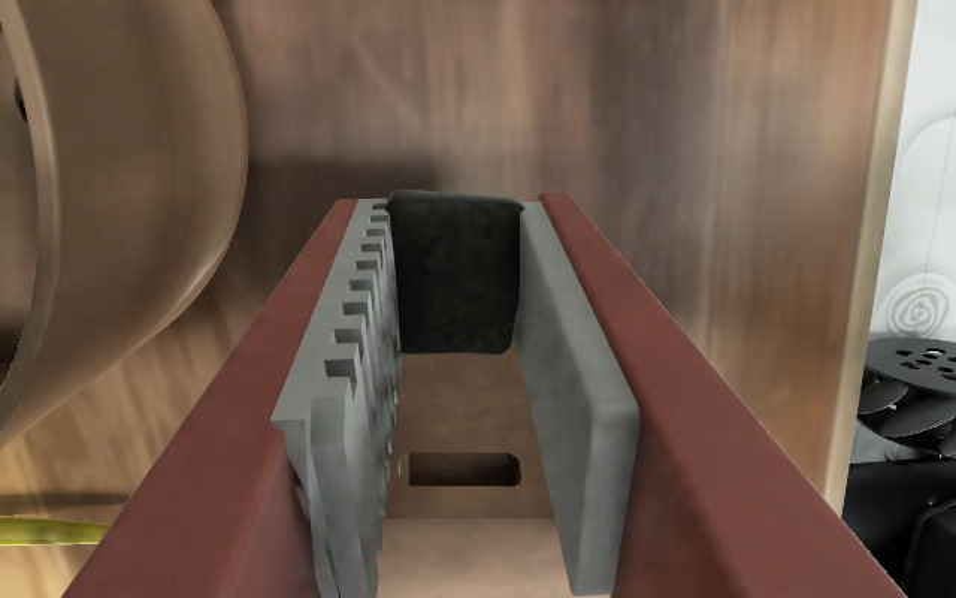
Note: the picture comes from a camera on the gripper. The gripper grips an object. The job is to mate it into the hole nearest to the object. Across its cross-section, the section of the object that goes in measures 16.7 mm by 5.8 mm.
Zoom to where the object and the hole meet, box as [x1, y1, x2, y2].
[200, 150, 600, 550]
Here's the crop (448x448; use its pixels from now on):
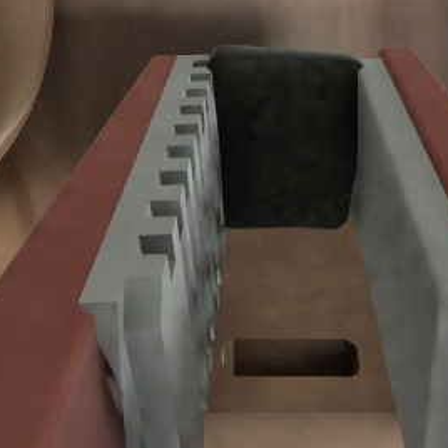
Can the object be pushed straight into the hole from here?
Not yet. Move the object 2 mm to the right and 4 mm toward the viewer. Then push it straight in.
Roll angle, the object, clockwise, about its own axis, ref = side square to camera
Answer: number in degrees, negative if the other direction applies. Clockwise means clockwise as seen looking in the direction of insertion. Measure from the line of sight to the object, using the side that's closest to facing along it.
-2
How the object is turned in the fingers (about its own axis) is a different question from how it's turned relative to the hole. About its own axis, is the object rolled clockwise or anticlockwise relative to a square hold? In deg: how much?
1° clockwise
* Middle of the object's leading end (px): (281, 225)
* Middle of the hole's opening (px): (290, 357)
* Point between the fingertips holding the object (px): (286, 133)
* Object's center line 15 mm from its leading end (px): (288, 109)
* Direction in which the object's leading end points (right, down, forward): [-0.07, 0.89, 0.46]
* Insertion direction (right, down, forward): [-0.05, 0.88, 0.48]
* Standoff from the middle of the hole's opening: 17 mm
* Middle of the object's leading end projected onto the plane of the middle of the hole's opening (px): (277, 333)
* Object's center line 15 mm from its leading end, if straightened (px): (286, 110)
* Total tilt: 2°
